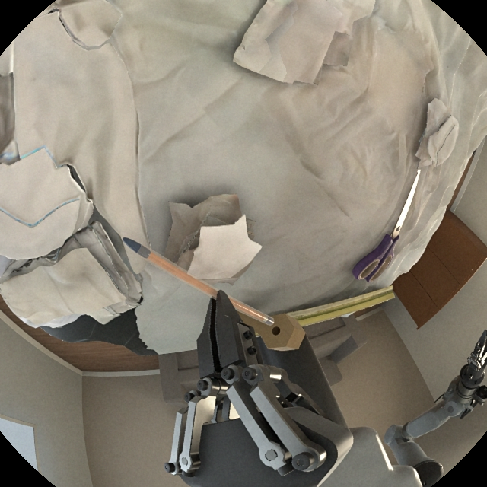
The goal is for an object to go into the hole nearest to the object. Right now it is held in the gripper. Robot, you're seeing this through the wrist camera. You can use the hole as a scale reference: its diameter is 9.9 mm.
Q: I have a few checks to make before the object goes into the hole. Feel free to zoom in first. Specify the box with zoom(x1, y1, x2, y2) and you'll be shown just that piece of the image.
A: zoom(220, 290, 320, 390)
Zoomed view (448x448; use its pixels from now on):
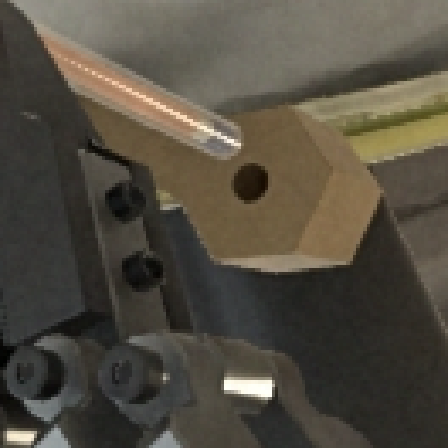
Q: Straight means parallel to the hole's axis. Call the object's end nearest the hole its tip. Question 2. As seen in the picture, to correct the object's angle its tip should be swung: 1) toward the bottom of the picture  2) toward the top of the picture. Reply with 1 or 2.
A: 2
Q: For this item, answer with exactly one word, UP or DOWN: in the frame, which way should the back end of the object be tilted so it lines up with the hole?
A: DOWN
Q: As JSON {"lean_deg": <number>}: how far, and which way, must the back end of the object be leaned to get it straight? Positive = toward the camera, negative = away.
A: {"lean_deg": 8.4}
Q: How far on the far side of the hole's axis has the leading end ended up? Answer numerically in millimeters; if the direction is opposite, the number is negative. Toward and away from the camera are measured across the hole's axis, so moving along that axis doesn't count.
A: -10
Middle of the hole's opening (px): (250, 182)
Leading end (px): (228, 142)
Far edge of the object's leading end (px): (215, 137)
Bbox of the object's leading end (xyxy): [213, 124, 244, 160]
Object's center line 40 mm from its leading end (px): (101, 79)
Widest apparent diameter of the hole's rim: 41 px
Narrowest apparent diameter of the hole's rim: 36 px
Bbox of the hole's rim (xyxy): [232, 163, 269, 203]
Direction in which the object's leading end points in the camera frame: [0.65, 0.52, 0.55]
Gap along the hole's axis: 33 mm
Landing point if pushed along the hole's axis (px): (294, 168)
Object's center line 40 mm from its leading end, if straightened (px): (120, 96)
